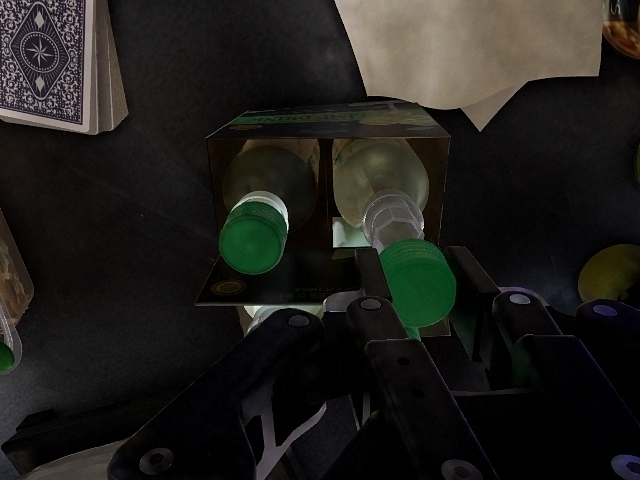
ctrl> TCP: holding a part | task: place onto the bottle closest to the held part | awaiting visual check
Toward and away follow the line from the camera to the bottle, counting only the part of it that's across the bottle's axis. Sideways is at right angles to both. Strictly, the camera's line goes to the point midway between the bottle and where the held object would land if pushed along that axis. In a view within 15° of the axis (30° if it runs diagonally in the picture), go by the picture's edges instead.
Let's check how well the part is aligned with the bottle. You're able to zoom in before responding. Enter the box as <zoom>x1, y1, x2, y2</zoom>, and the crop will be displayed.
<zoom>350, 180, 480, 310</zoom>
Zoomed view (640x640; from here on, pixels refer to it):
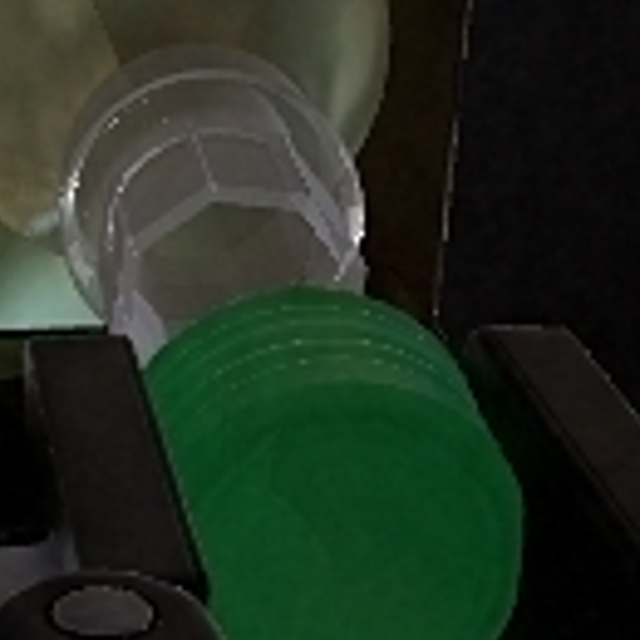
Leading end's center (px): x=288, y=444
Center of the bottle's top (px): x=237, y=302
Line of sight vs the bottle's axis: 24°
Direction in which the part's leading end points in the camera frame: [-0.01, -0.38, 0.92]
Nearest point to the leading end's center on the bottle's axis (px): x=277, y=419
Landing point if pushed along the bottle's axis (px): x=248, y=325

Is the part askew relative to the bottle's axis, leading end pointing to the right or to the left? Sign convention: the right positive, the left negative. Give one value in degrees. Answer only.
-1

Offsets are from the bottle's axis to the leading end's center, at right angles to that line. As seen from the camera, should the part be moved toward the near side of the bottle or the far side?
near
